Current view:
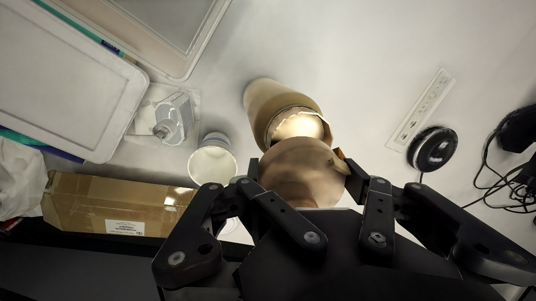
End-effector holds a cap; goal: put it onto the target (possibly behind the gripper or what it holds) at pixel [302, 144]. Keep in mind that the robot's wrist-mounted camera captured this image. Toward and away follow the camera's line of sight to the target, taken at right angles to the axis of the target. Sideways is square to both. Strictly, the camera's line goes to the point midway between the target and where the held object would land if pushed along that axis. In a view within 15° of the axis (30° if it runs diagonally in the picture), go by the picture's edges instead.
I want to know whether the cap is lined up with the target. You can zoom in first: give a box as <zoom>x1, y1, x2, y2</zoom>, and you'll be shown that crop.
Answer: <zoom>200, 70, 360, 230</zoom>
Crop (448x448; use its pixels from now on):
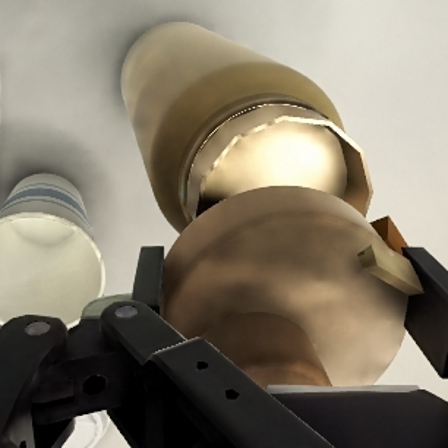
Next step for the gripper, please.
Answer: Swing the cap's tail end 2.9 degrees right and 4.8 degrees to the far side, pivoting on its leading end. Move the cap 20.9 mm right and 7.9 mm to the near side. Then guide it straight on.
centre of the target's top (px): [285, 207]
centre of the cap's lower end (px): [271, 293]
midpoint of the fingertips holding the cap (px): [275, 263]
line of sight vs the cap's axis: 33.1 degrees
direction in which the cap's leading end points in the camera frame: [-0.09, -0.39, 0.92]
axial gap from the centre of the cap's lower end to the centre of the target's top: 26.9 mm
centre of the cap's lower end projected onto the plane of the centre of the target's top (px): [249, 255]
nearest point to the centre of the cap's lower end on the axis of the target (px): [314, 240]
